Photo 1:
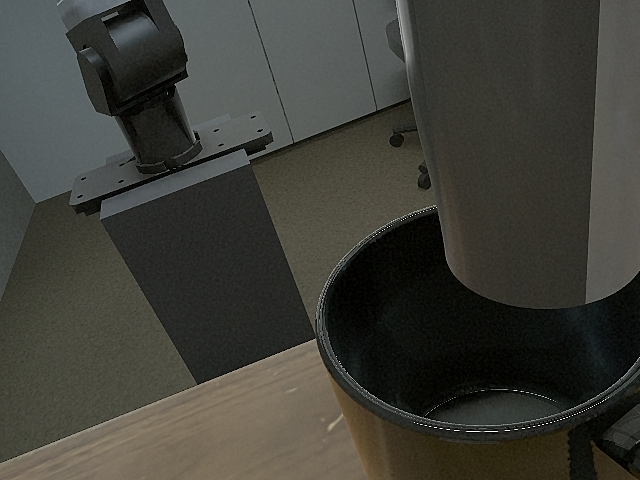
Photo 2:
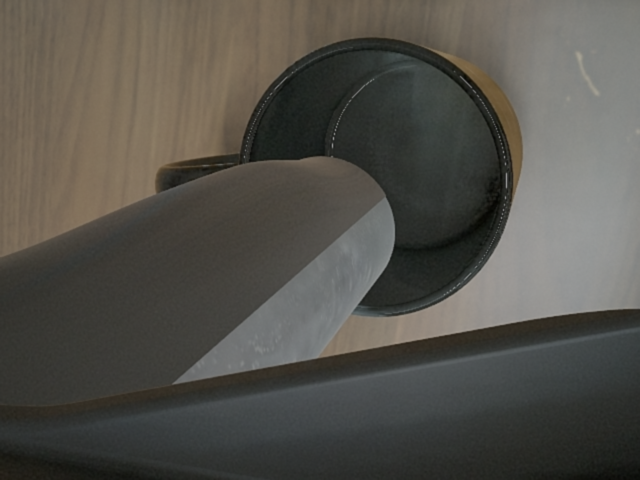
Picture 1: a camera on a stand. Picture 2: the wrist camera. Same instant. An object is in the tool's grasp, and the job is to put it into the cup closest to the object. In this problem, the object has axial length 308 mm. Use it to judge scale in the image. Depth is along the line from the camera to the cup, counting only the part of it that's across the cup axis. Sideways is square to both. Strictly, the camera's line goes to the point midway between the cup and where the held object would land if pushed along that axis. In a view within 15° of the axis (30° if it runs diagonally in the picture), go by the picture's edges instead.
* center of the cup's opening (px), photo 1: (475, 289)
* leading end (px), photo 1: (539, 248)
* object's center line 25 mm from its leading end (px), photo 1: (538, 160)
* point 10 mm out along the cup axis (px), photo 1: (472, 261)
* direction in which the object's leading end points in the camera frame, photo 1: [0.23, 0.80, 0.56]
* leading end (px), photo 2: (324, 228)
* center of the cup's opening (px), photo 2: (366, 183)
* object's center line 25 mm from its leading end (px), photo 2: (299, 247)
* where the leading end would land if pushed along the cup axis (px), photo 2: (335, 220)
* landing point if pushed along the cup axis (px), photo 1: (541, 287)

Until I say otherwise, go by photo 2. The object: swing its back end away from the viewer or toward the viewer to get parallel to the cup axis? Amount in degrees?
toward, 1°

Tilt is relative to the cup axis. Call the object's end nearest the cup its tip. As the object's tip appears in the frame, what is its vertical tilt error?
Tip tilted up

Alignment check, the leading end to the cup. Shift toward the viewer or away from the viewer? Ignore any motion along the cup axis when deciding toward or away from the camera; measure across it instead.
toward

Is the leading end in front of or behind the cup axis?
behind

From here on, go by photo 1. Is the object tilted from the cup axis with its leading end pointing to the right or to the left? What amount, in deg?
left, 1°

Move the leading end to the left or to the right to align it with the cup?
left
